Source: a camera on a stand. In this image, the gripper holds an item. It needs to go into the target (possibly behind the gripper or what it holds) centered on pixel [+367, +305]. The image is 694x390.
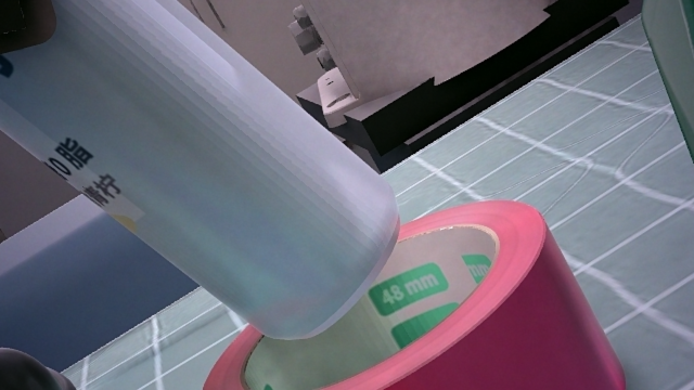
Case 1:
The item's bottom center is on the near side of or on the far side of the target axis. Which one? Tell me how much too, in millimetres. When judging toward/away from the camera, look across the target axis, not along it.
Far side, 7.7 mm
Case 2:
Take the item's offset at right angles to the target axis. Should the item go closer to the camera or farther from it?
Closer
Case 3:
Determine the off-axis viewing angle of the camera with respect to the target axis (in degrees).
70.3°
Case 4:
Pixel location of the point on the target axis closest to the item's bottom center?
(352,281)
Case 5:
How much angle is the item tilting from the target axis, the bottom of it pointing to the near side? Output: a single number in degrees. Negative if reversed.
-1.4
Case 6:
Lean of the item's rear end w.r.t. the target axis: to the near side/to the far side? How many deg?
Near side, 1.4°
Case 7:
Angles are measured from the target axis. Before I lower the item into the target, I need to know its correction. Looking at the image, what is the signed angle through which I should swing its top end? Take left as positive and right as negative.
-18.9°
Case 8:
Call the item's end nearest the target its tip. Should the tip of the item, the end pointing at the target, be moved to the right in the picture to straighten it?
No
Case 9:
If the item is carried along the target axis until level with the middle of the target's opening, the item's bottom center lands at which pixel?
(360,298)
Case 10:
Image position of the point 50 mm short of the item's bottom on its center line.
(200,155)
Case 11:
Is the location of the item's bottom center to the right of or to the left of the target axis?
Left
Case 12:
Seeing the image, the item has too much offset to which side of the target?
The left
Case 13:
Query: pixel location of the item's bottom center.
(346,274)
